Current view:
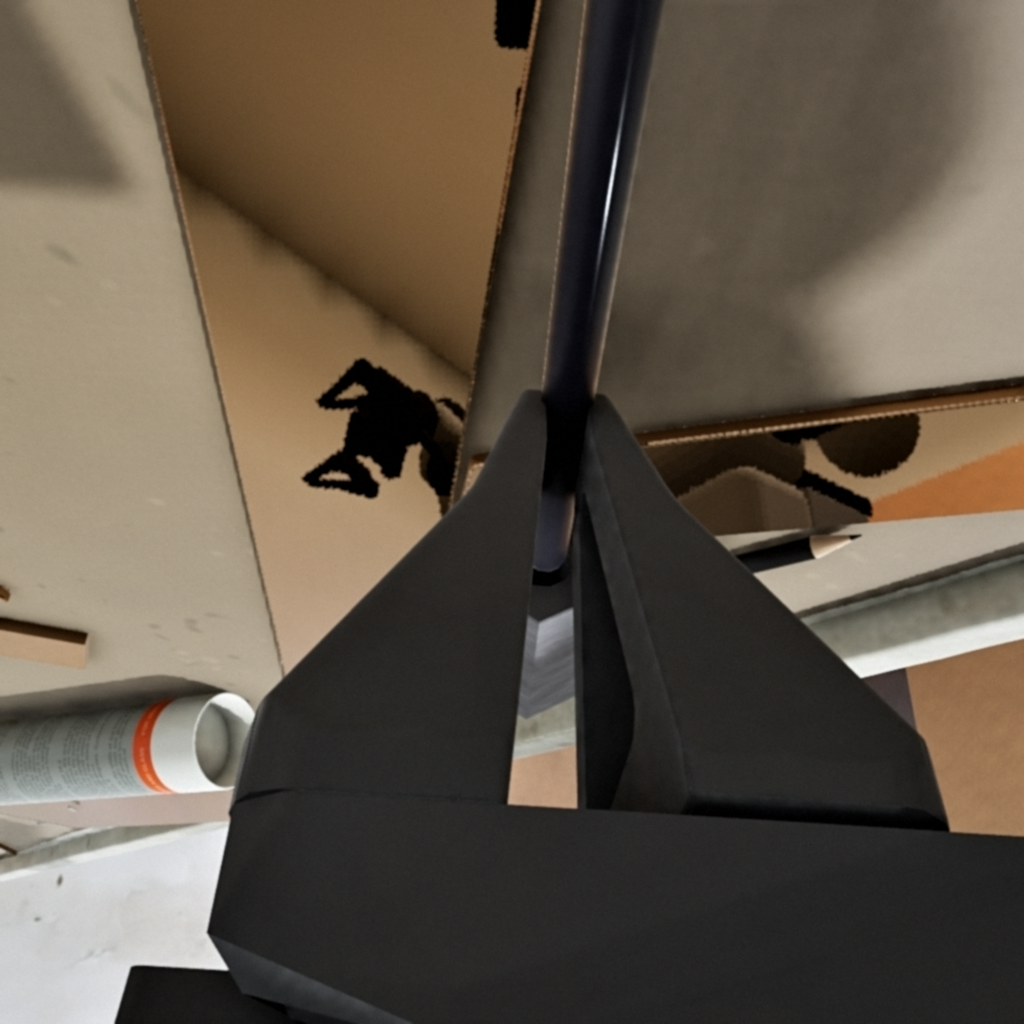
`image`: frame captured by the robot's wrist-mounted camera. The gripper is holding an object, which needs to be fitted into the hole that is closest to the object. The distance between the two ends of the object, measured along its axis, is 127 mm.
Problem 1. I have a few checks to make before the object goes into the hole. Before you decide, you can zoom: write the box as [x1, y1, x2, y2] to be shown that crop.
[460, 450, 650, 640]
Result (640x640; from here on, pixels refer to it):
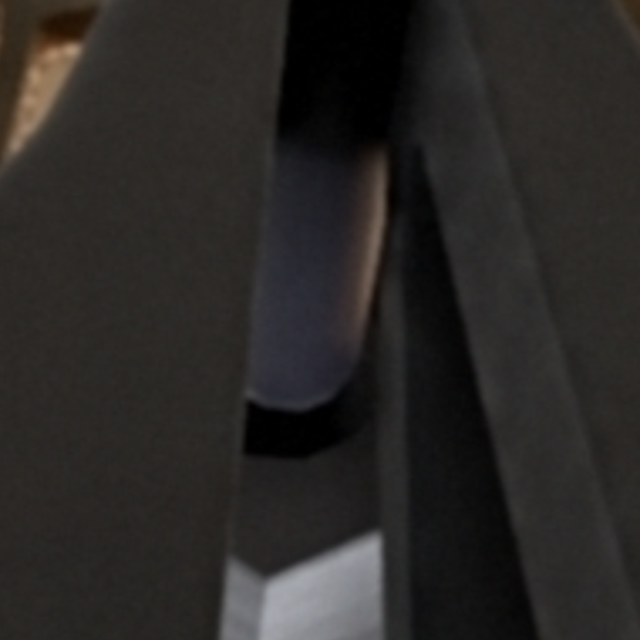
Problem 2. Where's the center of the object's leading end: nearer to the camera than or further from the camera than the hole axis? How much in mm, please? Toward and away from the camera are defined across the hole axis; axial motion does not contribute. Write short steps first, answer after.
Leading end at (284, 362), hole at (280, 361)
Gap along the axis ≈ 3.7 mm
Pushed straight in, it lands at (280, 393)
Its miss has a component of 31.4 px nearer to the camera
Scale that way ≈ 17.01 px/mm
Offset = 31.4 / 17.01 = 1.8 mm
Final answer: nearer, 1.8 mm
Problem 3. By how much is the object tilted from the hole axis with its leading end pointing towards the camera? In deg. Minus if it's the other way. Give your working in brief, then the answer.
Leading end at (284, 362)
20 mm back along its center line: (319, 121)
If it were straight, that would be at (309, 170)
The difference has a component of 51.8 px further from the camera
At about 18.66 px/mm, that's 51.8 / 18.66 = 2.8 mm
Its tail end leans asin(2.8 / 20) = 8° that way, so its leading end points nearer to the camera
Final answer: 8
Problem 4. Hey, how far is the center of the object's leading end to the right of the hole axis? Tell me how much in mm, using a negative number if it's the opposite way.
0.2
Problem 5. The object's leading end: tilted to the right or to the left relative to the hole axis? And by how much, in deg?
0 deg
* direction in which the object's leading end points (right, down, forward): [-0.05, 0.60, 0.80]
